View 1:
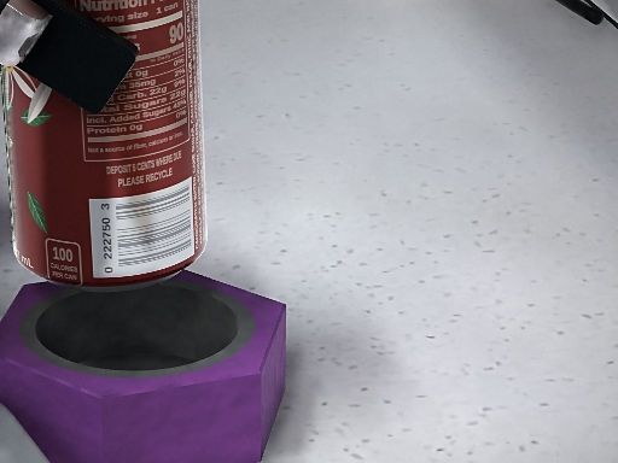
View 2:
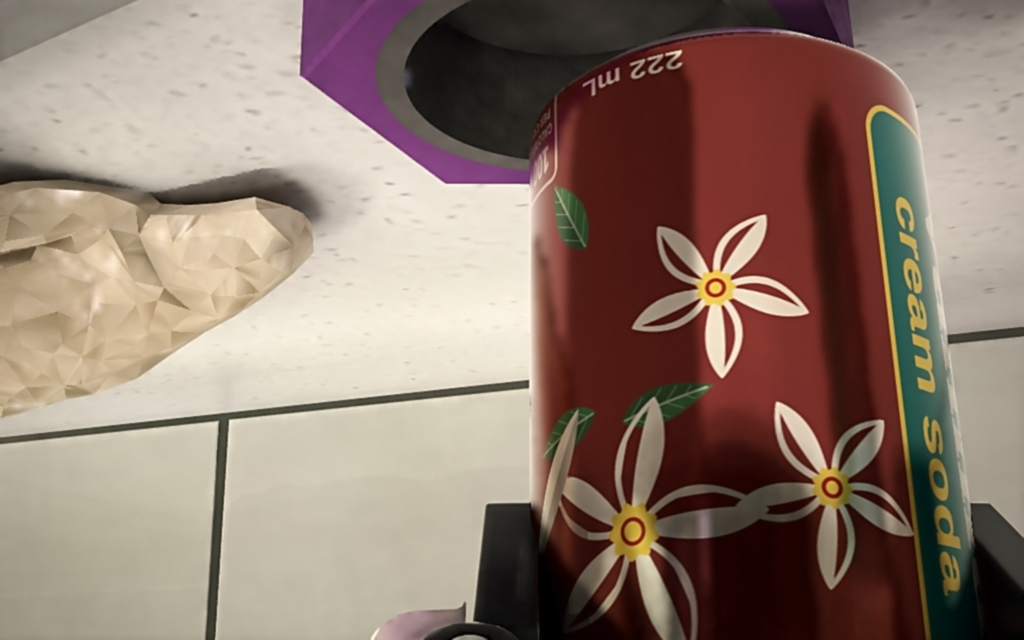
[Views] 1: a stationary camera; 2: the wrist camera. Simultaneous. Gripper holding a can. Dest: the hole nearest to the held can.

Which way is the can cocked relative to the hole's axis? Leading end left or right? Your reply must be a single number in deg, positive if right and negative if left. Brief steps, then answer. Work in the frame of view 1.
Leading end at [111, 259]
50 mm back along its center line: [102, 102]
If it were straight, that would be at [108, 101]
The difference has a component of 5.6 px left
At about 3.48 px/mm, that's 5.6 / 3.48 = 1.6 mm
Its rear end leans asin(1.6 / 50) = 2° that way, so its leading end points right
=> 2
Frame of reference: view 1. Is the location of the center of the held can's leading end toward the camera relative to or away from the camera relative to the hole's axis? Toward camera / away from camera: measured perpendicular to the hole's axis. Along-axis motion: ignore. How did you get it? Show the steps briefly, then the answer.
View 1: leading end at [111, 259], hole at [137, 325]
View 2: leading end at [715, 112], hole at [582, 81]
Let g be the gap along the axis, d the offset away from view 1's camera, and s the offset to the right in view 1
s ≈ -7.2 mm
In view 1 it looks 19.7 mm out along the axis: 0.9 g + 0.43 d = 19.7
In view 2 it looks 20.1 mm across the axis (right is positive): 1.0 d + 0.09 s = 20.1
Solving: g = 12.0 mm, d = 20.7 mm
=> Away
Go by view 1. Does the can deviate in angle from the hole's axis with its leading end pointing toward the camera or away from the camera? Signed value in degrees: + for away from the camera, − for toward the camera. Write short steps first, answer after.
If it were straight, the can would be seen about 66° from end-on
It's seen about 65° from end-on
Its rear end leans 66 - 65 = 1° toward the camera, so its leading end points away from the camera
=> 1
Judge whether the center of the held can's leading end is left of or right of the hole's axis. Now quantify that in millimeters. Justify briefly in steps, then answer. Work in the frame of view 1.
Leading end at [111, 259], hole at [137, 325]
Gap along the axis ≈ 11.9 mm
Pushed straight in, it lands at [112, 296]
Its miss has a component of 24.5 px left
Scale that way ≈ 3.4 px/mm
Offset = 24.5 / 3.4 = 7.2 mm
=> Left, 7.2 mm
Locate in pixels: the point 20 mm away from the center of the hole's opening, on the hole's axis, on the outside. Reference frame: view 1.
[136, 262]
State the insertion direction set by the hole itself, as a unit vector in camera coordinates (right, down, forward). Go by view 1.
[-0.01, 0.92, 0.39]
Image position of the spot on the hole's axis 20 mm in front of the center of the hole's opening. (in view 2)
[587, 192]
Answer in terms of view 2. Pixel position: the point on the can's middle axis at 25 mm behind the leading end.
[725, 262]
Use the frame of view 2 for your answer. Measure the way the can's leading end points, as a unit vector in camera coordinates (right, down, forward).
[0.00, -0.94, 0.35]
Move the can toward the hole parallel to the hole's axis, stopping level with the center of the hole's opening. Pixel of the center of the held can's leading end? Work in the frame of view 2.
[710, 44]
